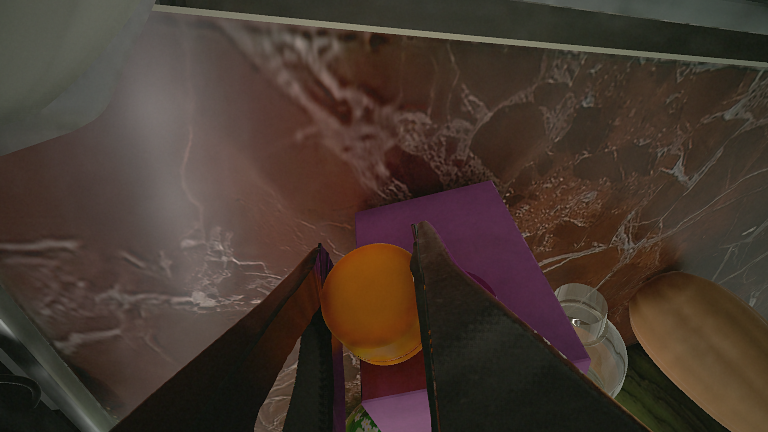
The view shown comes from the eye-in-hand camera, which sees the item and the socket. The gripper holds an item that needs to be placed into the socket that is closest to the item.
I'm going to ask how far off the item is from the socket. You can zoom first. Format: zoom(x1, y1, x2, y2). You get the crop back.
zoom(230, 82, 580, 432)
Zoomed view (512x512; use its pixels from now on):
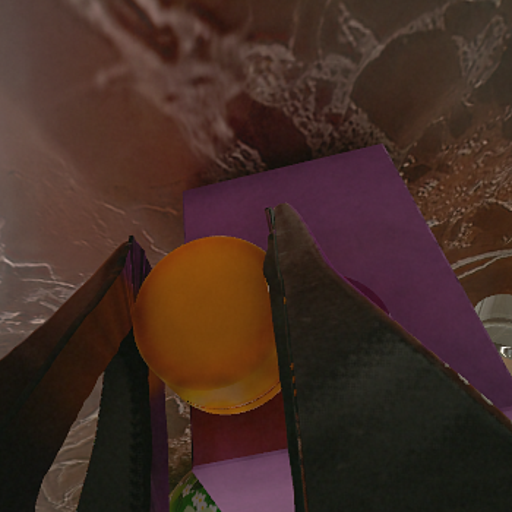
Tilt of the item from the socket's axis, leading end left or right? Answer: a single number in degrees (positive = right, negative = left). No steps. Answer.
4
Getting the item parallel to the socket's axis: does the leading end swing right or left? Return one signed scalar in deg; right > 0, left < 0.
-4
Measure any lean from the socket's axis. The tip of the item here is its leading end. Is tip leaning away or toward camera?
away
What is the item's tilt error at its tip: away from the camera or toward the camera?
The tip is off by 10° away from the camera.
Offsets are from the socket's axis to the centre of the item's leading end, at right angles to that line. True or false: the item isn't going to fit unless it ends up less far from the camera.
False
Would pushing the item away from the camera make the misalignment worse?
No
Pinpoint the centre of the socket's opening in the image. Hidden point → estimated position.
(319, 330)
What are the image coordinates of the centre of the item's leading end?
(230, 337)
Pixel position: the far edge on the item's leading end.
(214, 275)
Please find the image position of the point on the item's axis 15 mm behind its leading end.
(209, 307)
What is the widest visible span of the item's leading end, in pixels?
149 px
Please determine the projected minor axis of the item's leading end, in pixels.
135 px
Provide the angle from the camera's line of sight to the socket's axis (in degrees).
33 degrees
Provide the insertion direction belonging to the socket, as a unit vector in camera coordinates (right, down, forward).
[0.23, 0.73, 0.65]
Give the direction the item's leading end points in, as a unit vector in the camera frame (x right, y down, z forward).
[0.26, 0.58, 0.77]
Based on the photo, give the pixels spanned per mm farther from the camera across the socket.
4.0
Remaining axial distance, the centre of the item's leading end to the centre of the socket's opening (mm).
9.3 mm
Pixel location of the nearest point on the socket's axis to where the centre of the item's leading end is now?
(314, 305)
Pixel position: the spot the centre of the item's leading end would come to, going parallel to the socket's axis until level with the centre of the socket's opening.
(239, 360)
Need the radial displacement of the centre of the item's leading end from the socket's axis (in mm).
18.7 mm
